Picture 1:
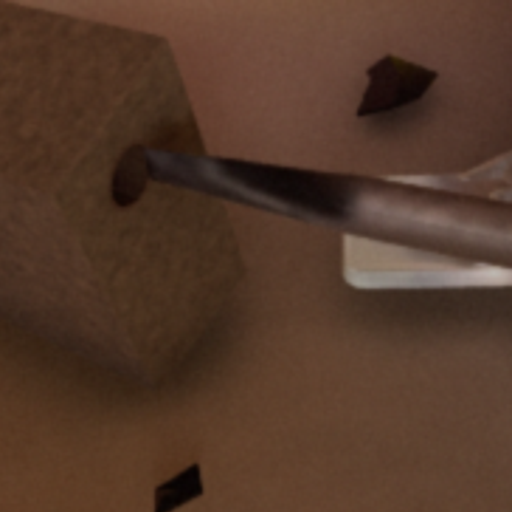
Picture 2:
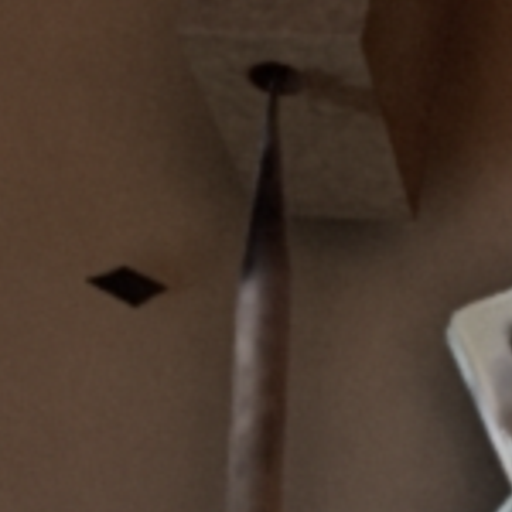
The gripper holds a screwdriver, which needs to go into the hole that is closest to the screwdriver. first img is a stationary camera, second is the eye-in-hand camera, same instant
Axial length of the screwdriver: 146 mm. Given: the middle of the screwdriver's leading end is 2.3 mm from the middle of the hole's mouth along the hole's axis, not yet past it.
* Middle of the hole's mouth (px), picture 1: (131, 175)
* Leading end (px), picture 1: (148, 164)
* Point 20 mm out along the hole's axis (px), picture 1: (316, 236)
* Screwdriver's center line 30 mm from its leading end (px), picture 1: (486, 231)
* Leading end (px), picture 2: (274, 88)
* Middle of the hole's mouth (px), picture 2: (277, 79)
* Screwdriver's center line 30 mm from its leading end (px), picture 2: (260, 397)
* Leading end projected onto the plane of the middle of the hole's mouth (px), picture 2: (279, 68)
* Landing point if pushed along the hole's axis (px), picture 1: (129, 158)
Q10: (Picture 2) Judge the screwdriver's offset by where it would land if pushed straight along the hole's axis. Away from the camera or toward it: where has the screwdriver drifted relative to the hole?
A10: Toward it
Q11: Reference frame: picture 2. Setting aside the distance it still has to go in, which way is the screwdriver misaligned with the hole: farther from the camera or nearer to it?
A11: Nearer
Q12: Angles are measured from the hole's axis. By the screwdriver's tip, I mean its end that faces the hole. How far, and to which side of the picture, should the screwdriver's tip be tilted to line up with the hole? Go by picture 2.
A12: 9° to the right
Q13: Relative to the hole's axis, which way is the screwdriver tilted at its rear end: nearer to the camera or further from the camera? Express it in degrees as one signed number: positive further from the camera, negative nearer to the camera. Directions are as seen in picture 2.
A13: 1
